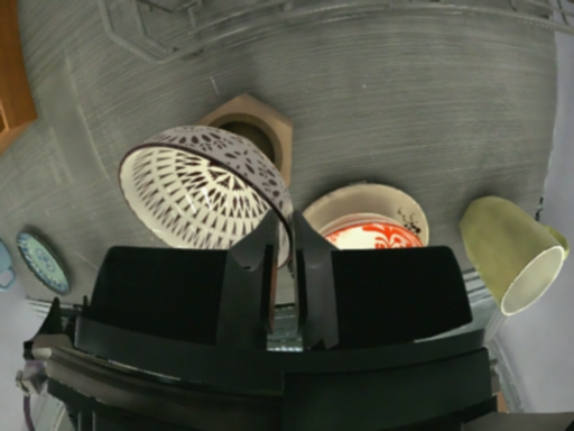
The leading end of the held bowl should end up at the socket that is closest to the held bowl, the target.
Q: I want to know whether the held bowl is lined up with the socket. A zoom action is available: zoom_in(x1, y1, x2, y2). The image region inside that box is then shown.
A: zoom_in(140, 60, 330, 250)
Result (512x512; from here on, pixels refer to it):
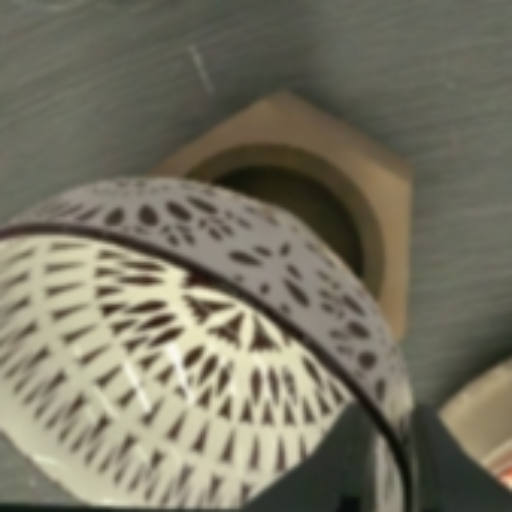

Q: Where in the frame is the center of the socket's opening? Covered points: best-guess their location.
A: (266, 259)

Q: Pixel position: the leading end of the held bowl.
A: (257, 269)

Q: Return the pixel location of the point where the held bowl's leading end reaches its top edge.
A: (236, 194)

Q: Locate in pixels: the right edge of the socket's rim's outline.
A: (363, 259)

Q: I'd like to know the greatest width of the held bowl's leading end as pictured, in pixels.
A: 177 px

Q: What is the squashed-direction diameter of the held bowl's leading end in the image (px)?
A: 123 px

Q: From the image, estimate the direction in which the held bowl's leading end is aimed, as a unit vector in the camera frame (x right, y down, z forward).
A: [0.26, -0.76, 0.60]

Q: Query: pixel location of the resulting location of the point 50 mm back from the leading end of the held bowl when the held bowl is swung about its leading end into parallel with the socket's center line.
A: (204, 350)

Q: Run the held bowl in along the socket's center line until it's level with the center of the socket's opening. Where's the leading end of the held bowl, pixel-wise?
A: (265, 257)

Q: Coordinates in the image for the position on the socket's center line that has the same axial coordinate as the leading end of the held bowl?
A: (258, 271)

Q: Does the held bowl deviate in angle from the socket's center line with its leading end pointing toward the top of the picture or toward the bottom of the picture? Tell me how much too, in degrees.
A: up, 19°

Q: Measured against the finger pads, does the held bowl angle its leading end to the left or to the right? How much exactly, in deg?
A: right, 14°

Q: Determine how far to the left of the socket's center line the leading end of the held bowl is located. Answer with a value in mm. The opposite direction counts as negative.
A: +0.2

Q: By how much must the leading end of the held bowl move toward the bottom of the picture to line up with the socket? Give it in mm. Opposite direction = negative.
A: +0.6
